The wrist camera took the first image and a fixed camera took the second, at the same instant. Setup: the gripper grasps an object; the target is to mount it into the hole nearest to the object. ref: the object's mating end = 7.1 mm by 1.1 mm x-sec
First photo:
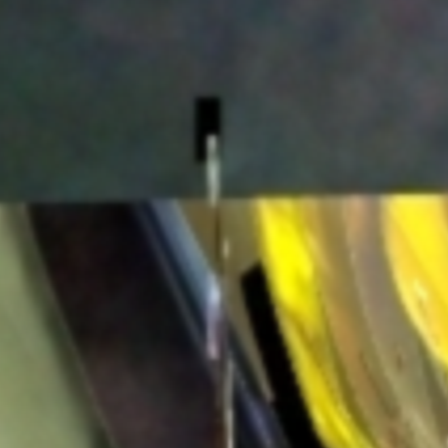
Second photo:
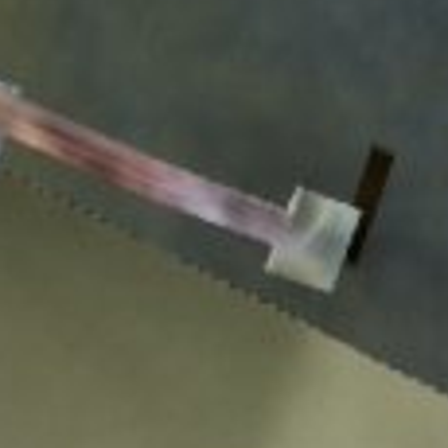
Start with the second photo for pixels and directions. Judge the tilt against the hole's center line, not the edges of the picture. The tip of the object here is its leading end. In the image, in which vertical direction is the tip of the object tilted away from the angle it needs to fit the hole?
Down

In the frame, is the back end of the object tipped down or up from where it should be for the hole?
up

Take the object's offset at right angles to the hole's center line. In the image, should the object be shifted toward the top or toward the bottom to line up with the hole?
Toward the top

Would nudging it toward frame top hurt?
No

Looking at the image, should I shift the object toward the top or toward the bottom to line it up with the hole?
Shift it toward the top of the image.
